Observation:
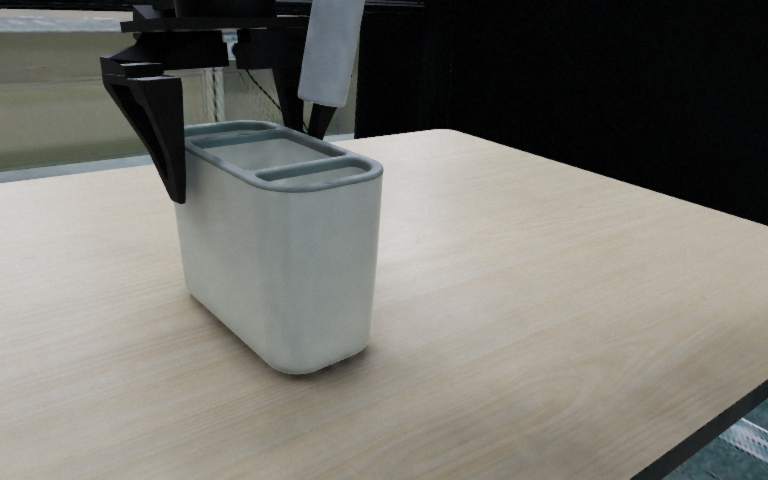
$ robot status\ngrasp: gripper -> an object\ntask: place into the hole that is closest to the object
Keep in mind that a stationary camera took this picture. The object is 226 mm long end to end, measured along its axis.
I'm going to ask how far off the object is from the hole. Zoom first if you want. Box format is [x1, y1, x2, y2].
[190, 0, 440, 250]
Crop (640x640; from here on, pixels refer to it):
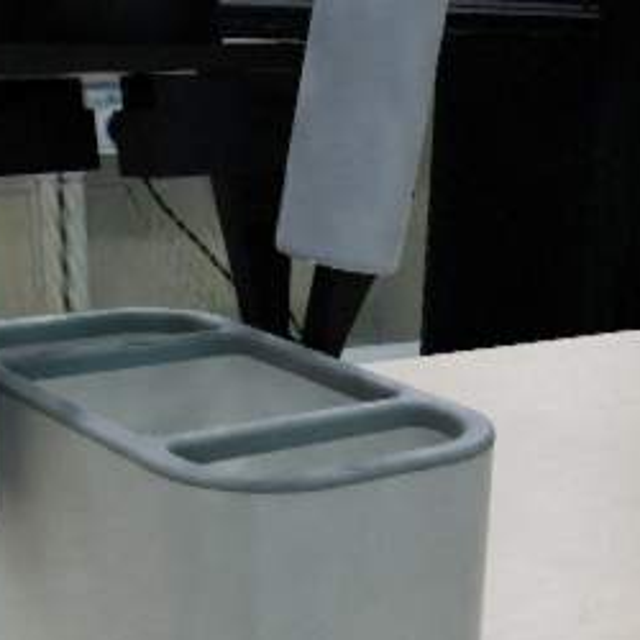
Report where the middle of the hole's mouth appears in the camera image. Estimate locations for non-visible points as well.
(336, 437)
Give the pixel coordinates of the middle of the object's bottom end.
(335, 262)
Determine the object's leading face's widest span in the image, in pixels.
124 px
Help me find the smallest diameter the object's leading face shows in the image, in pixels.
13 px
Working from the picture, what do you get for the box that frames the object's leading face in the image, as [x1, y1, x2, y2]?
[274, 248, 396, 276]
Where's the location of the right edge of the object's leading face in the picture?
(396, 274)
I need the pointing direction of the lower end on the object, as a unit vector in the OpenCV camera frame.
[-0.21, 0.93, 0.30]
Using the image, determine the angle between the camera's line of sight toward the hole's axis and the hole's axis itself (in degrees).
73°
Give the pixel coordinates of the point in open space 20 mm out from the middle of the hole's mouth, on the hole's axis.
(337, 340)
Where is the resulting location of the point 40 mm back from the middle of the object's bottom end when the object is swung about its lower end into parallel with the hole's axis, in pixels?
(337, 45)
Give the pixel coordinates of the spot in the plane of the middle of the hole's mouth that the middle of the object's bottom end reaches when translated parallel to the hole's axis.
(334, 437)
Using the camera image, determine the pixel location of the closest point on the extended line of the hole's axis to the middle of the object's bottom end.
(338, 262)
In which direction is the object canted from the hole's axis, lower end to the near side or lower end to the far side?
Near side
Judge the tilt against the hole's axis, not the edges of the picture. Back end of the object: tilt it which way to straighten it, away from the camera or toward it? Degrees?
Toward the camera, 4°
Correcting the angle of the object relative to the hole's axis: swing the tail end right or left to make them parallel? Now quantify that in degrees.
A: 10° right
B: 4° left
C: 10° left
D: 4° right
C
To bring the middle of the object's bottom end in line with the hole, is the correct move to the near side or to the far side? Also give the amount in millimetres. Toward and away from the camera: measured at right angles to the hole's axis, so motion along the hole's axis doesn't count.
Far side, 0.1 mm
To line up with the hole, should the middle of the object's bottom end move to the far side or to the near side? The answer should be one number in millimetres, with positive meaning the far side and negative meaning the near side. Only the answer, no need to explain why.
+0.1
